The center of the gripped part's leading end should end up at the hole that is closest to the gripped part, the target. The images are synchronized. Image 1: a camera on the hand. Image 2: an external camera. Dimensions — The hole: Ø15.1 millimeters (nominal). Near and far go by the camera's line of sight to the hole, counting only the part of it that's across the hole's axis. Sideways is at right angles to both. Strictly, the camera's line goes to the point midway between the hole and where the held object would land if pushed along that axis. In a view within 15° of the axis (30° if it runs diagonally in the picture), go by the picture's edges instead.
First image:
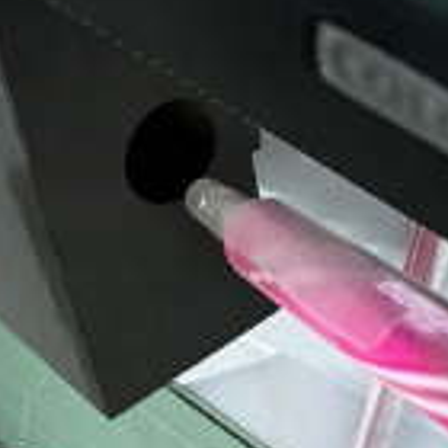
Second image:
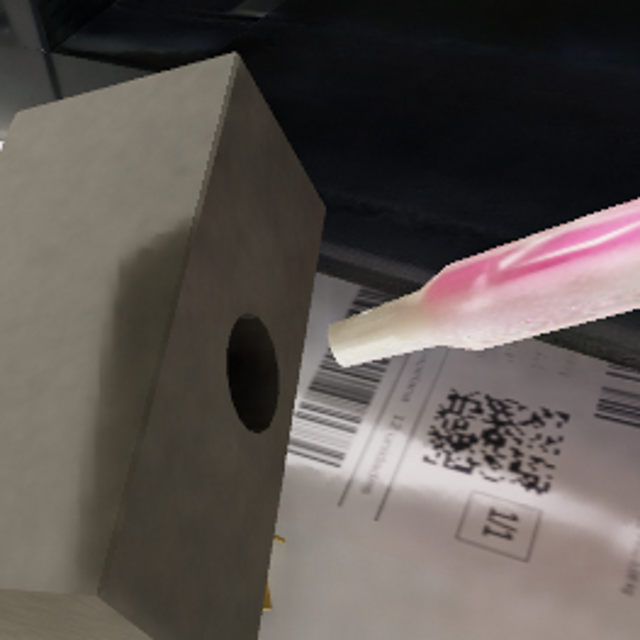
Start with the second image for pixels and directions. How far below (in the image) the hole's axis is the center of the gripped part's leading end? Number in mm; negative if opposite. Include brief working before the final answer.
Leading end at (338, 345), hole at (254, 372)
Gap along the axis ≈ 12.7 mm
Pushed straight in, it lands at (241, 353)
Its miss has a component of 20.4 px up in the image
Scale that way ≈ 7.96 px/mm
Offset = 20.4 / 7.96 = 2.6 mm
So: -2.6
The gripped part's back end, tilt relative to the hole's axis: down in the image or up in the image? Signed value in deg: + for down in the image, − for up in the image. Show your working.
Leading end at (338, 345)
30 mm back along its center line: (608, 262)
If it were straight, that would be at (626, 321)
The difference has a component of 59.9 px up in the image
At about 9.97 px/mm, that's 59.9 / 9.97 = 6.0 mm
Its back end leans asin(6.0 / 30) = 12° that way, so its leading end points down in the image
So: -12
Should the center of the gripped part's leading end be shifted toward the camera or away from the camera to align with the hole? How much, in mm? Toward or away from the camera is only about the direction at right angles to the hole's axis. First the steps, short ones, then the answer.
The second image: leading end at (338, 345), hole at (254, 372)
The first image: leading end at (204, 197), hole at (171, 152)
Let g be the gap along the axis, d the offset away from the second image's camera, and s the offset downward in the second image
s ≈ -2.6 mm
In the second image it looks 10.1 mm out along the axis: 0.91 g + 0.42 d = 10.1
In the first image it looks 3.0 mm across the axis (down is positive): -1.0 d + 0.09 s = 3.0
Solving: g = 12.6 mm, d = -3.2 mm
So: away, 3.2 mm
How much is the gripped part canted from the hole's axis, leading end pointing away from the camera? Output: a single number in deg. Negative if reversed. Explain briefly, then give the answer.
If it were straight, the gripped part would be seen about 70° from end-on
It's seen about 68° from end-on
Its back end leans 70 - 68 = 2° toward the camera, so its leading end points away from the camera
So: 2
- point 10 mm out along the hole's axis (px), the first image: (216, 177)
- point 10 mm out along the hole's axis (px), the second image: (329, 367)
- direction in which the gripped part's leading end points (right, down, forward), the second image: [-0.76, 0.33, 0.56]
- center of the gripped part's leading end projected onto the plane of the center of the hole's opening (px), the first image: (147, 164)
